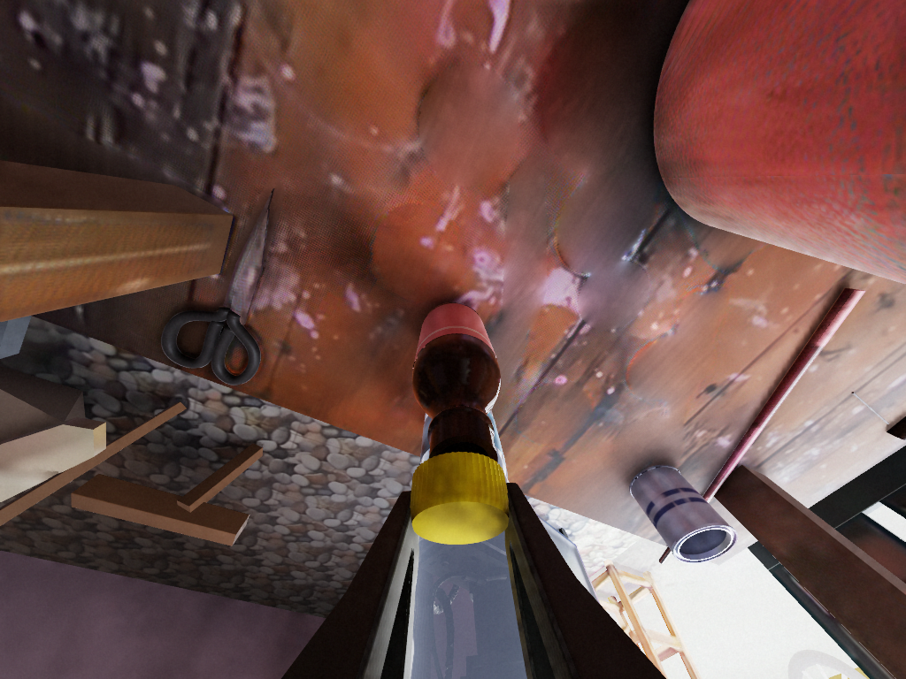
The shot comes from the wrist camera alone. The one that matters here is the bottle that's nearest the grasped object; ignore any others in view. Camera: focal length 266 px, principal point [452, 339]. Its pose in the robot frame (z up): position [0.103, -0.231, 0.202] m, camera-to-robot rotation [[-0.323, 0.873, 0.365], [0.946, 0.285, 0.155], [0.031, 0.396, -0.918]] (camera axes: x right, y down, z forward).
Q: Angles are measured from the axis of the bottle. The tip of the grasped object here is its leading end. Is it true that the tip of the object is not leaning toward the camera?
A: No
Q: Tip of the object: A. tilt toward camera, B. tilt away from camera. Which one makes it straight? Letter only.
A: B
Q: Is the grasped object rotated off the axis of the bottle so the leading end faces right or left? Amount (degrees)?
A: Right, 1°
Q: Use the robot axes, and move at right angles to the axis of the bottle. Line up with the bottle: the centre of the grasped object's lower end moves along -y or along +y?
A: +y
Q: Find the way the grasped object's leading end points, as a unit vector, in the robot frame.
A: [-0.18, -0.06, -0.98]
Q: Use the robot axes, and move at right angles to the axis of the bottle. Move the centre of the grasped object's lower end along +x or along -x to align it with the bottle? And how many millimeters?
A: -x, 1.3 mm
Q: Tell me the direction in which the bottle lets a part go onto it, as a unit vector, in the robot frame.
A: [0.00, 0.00, -1.00]
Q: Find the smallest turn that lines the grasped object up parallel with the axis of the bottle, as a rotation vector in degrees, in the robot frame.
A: [3, -10, 0]
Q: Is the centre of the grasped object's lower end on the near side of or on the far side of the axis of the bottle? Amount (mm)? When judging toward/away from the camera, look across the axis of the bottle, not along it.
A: Far side, 0.5 mm
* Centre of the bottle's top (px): [463, 462]
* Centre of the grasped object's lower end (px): [458, 478]
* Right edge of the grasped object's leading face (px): [504, 476]
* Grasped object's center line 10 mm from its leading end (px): [459, 510]
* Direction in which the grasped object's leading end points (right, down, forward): [-0.03, -0.56, 0.83]
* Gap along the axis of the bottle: 6.2 mm
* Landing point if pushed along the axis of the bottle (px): [457, 463]
